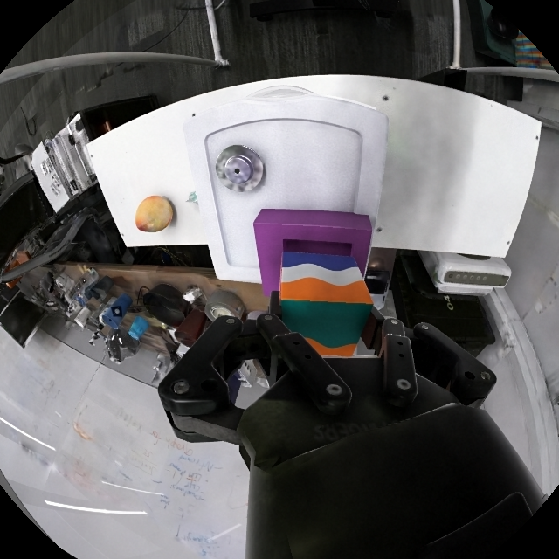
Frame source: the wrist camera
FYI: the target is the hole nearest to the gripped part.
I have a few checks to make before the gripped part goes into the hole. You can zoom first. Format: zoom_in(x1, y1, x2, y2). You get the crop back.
zoom_in(230, 200, 450, 420)
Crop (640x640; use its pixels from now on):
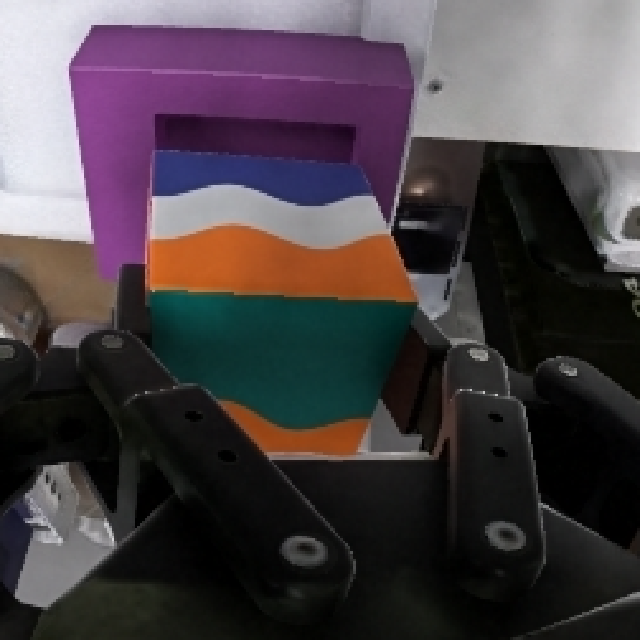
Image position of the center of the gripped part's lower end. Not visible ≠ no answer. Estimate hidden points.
(245, 241)
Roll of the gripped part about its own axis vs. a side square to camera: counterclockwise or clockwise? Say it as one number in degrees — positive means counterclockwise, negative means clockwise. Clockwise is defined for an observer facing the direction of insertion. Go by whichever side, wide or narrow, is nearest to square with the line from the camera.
-15
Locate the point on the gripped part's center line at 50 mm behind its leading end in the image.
(263, 370)
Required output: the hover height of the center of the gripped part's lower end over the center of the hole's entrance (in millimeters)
27.4 mm
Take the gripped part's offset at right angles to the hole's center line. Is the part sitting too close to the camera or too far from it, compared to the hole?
Too close
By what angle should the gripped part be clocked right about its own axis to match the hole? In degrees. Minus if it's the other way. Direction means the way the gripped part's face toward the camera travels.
-6
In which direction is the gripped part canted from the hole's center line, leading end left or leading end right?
left
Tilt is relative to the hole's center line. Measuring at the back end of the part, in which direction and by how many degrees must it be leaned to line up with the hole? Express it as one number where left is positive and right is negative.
+10°
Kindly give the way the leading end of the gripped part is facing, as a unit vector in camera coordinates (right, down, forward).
[0.03, -0.58, 0.82]
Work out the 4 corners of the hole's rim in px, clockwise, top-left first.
(153, 113), (362, 126), (339, 278), (164, 263)
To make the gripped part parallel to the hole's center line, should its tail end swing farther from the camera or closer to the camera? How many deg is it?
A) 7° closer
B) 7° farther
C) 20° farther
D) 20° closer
B
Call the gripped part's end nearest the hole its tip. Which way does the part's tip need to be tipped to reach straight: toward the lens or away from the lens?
Toward the lens, by 7°.
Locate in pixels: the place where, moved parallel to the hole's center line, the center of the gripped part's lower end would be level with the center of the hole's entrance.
(252, 183)
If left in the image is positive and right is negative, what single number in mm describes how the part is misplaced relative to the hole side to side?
+1.3 mm
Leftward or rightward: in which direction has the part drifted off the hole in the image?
Leftward
